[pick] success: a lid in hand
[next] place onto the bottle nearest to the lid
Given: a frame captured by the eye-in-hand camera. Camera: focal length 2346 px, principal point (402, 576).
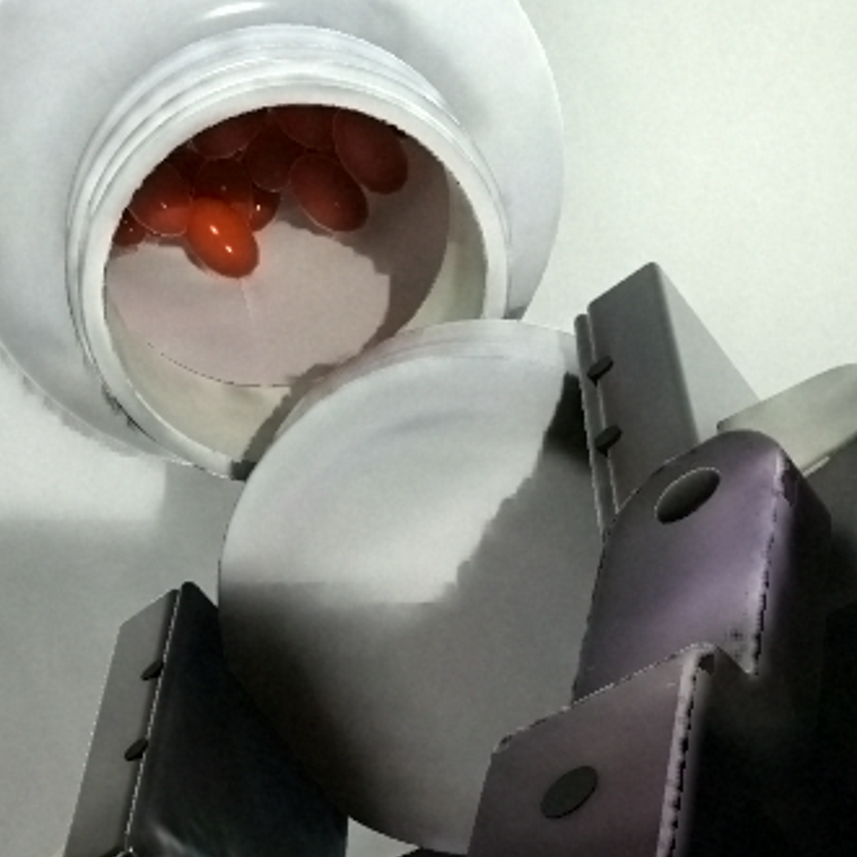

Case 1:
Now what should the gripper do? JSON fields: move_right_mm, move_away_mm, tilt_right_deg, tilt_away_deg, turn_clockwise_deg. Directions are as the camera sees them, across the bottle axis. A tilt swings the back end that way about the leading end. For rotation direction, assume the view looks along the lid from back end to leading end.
{"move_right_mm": -6.6, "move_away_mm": -20.1, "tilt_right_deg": 14, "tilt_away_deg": 15, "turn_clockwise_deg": 0}
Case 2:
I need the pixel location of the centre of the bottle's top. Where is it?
(297, 292)
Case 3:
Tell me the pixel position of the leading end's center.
(492, 568)
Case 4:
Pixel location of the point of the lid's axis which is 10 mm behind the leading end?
(477, 610)
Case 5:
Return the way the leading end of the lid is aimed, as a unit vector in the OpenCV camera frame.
[0.15, -0.31, 0.94]
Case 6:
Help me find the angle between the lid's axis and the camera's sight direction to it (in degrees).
19
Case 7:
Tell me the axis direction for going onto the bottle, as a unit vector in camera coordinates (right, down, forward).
[-0.16, -0.47, 0.87]
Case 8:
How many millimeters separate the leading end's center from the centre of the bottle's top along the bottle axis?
18.1 mm
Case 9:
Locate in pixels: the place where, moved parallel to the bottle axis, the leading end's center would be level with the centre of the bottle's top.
(450, 469)
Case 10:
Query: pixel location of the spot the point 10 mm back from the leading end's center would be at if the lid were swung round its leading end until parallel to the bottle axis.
(519, 631)
